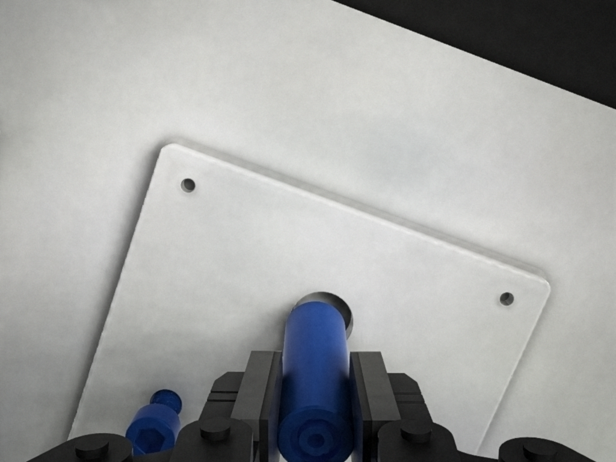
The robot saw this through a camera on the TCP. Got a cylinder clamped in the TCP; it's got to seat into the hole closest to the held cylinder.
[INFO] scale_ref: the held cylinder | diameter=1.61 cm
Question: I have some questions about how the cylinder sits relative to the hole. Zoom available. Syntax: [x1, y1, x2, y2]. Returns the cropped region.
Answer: [240, 212, 490, 462]
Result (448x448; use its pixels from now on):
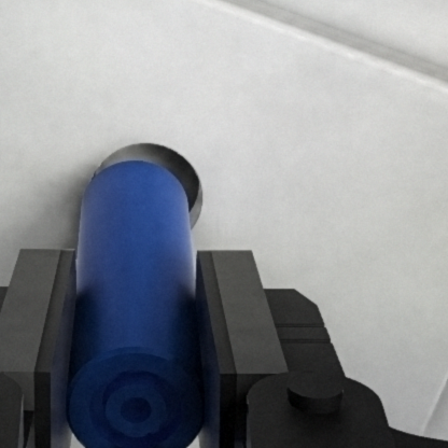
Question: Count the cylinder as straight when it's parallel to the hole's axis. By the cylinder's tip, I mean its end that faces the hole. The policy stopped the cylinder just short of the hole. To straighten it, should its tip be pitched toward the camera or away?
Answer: Its tip should be pitched away from the camera.
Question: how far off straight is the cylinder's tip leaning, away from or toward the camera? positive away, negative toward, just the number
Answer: -8°
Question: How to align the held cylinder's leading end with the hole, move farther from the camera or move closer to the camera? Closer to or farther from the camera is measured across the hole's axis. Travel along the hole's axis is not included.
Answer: closer
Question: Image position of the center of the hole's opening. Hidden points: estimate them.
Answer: [145, 198]
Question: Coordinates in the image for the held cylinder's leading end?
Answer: [134, 207]
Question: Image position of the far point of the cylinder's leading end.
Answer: [136, 254]
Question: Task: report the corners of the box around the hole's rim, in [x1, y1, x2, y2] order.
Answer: [88, 144, 201, 251]
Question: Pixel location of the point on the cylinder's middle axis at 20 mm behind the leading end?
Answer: [135, 275]
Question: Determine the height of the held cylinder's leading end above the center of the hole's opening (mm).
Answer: 1.5
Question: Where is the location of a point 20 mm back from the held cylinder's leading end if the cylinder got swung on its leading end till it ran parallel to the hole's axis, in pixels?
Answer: [135, 258]
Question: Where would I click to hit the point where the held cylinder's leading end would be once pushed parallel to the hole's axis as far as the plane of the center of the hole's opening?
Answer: [134, 204]
